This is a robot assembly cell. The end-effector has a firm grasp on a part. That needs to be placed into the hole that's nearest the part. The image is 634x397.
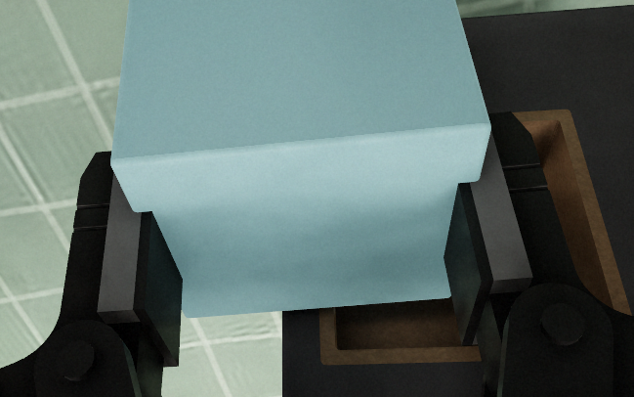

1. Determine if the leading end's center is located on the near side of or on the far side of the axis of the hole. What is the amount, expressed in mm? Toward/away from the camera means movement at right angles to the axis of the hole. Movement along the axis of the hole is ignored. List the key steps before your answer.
Leading end at (307, 198), hole at (456, 225)
Gap along the axis ≈ 5.3 mm
Pushed straight in, it lands at (308, 211)
Its miss has a component of 6.5 px to the far side
Scale that way ≈ 4.02 px/mm
Offset = 6.5 / 4.02 = 1.6 mm
So: 1.6 mm to the far side

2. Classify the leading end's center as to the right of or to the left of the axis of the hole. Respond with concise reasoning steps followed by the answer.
Leading end at (307, 198), hole at (456, 225)
Gap along the axis ≈ 5.3 mm
Pushed straight in, it lands at (308, 211)
Its miss has a component of 147.9 px left
Scale that way ≈ 4.77 px/mm
Offset = 147.9 / 4.77 = 31.0 mm
So: left

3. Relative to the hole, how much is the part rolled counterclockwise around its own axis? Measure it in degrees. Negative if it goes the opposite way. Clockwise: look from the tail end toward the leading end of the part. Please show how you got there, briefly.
Across its leading end, its midline runs from (188, 209) to (429, 187)
Matched to the hole, that would run from (188, 204) to (430, 192)
So it's rolled about 3° counterclockwise
So: 3

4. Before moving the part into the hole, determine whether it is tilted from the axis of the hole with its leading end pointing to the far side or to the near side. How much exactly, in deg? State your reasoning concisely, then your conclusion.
If it were straight, the part would be seen about 33° from end-on
It's seen about 34° from end-on
Its tail end leans 34 - 33 = 1° to the far side, so its leading end points to the near side
So: 1° to the near side
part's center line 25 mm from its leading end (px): (298, 123)
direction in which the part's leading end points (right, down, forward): [0.12, 0.57, 0.81]
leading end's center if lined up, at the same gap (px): (459, 212)
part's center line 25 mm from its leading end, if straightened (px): (298, 124)
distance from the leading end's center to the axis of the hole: 31.1 mm
